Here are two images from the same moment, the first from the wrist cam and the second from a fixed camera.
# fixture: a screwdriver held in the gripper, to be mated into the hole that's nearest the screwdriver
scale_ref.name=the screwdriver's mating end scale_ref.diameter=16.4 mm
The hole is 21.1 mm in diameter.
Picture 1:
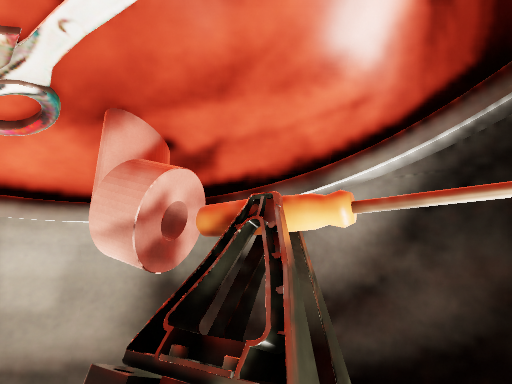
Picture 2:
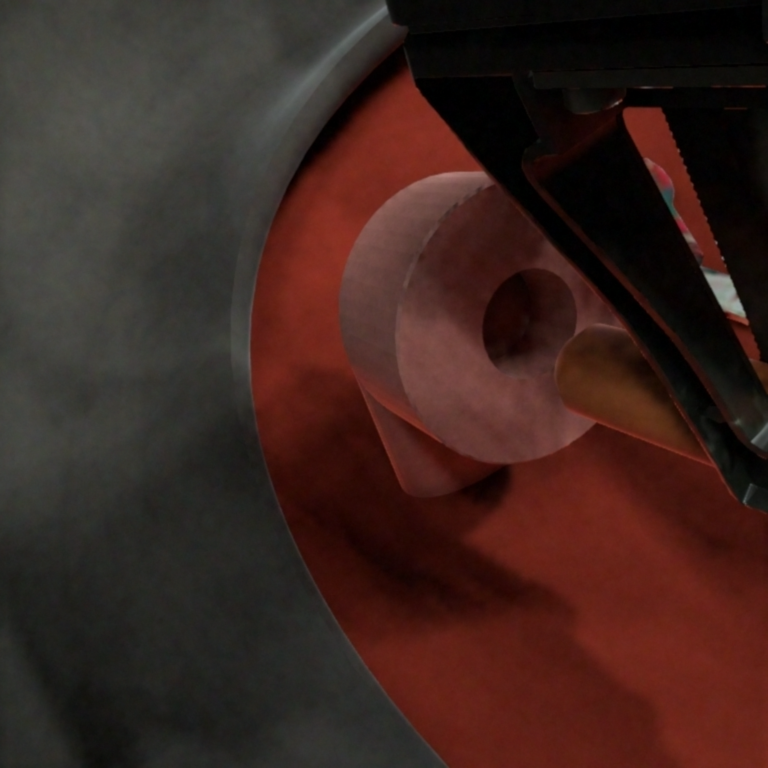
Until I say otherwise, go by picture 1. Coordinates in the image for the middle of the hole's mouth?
(175, 220)

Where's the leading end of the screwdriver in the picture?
(200, 221)

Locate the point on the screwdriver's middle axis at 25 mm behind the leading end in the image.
(241, 217)

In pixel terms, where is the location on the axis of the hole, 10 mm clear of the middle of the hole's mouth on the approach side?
(190, 225)

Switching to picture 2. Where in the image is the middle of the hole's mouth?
(530, 324)

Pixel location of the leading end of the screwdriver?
(568, 362)

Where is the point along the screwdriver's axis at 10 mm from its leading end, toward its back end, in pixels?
(618, 378)

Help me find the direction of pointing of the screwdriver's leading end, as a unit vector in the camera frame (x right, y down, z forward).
[-0.67, -0.28, 0.68]

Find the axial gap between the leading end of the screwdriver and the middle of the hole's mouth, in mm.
12.9

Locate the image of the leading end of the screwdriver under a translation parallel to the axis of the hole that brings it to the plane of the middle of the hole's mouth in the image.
(527, 348)

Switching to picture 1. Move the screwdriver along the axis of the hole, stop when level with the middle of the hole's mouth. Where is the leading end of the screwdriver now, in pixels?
(180, 216)

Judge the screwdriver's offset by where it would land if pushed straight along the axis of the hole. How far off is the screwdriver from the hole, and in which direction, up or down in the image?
3.2 mm up

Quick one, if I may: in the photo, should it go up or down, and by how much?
Down, 3.2 mm

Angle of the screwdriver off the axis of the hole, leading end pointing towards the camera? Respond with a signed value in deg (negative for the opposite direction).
-10.9

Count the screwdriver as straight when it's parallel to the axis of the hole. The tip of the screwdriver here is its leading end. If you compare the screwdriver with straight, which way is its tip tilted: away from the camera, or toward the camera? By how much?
Away from the camera, 10.9 degrees

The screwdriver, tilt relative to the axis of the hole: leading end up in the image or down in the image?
down

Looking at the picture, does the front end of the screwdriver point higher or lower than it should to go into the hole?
lower

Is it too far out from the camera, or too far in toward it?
Too far out from the camera, 3.3 mm.

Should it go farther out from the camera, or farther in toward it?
Farther in toward the camera, 3.3 mm.
